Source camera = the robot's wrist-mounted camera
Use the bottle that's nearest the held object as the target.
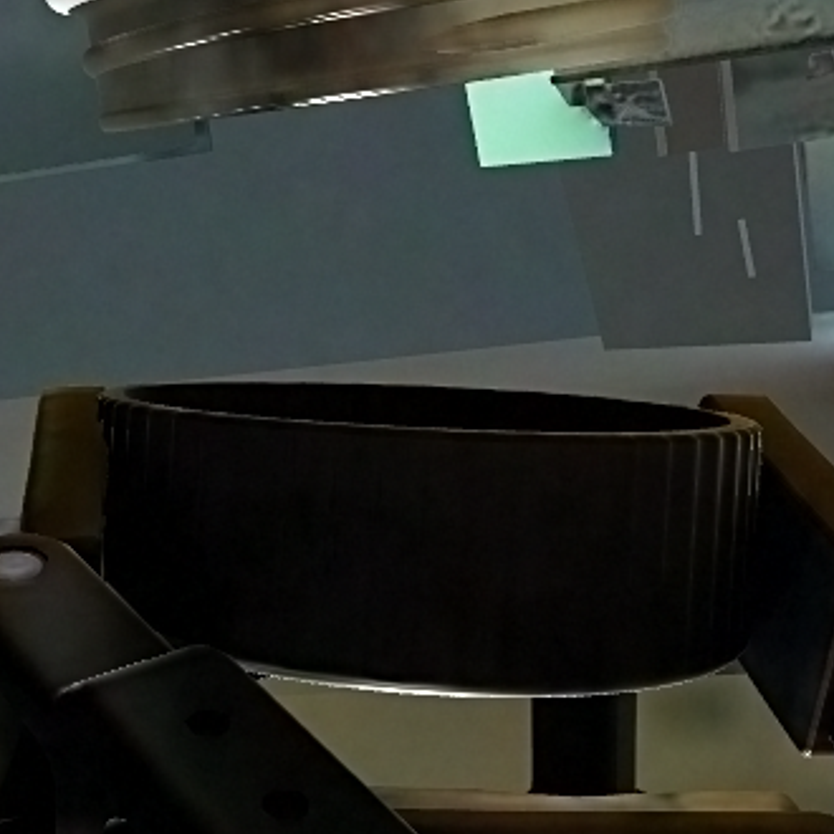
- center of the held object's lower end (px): x=416, y=401
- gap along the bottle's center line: 32.5 mm
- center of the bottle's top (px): x=376, y=92
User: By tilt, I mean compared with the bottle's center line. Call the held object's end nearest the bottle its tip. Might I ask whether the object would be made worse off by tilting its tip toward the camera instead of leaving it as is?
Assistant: No
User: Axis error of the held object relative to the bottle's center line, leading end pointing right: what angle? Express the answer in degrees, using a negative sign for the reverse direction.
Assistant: 9
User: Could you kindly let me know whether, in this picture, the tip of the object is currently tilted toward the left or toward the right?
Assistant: The tip is tilted toward the right.
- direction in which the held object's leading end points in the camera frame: [0.03, -1.00, -0.06]
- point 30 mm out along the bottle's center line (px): x=409, y=374
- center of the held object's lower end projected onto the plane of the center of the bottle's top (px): x=381, y=92
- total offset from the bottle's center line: 2.6 mm
